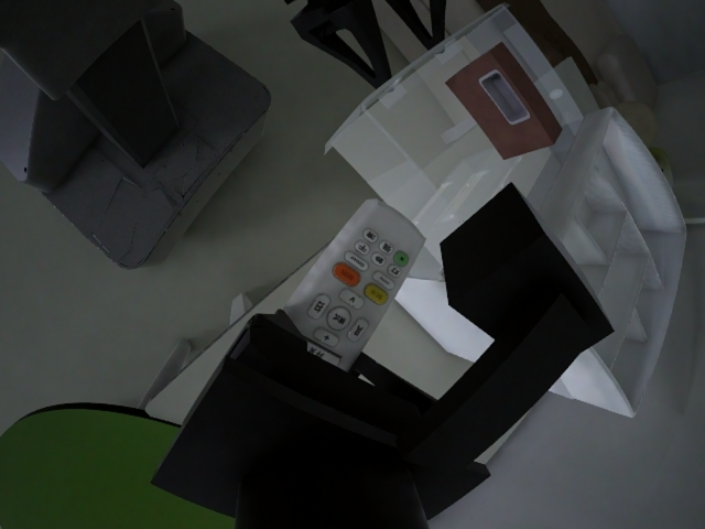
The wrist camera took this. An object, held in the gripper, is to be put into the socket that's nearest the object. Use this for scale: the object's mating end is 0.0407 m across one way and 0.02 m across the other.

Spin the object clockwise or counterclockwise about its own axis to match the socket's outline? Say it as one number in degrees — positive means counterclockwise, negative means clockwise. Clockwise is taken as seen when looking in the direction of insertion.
3
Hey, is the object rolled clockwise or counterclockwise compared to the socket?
clockwise
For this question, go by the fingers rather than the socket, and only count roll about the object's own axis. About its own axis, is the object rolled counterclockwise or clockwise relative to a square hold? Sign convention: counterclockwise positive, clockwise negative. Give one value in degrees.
-2
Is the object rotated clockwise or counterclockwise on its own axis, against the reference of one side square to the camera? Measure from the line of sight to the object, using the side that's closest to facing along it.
clockwise
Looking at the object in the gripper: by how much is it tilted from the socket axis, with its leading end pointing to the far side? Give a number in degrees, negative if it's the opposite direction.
-11
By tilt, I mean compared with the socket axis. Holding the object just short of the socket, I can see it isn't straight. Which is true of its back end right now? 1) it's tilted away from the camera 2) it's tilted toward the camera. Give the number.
1
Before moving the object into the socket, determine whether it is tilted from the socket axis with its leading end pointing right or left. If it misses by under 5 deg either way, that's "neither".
left
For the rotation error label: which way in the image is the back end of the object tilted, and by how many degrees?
Right, 8°
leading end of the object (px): (398, 215)
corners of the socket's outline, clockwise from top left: (480, 82), (497, 71), (528, 115), (510, 122)
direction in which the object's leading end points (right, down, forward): [0.56, -0.83, 0.04]
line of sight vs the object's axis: 76 deg
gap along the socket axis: 144 mm
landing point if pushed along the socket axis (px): (505, 98)
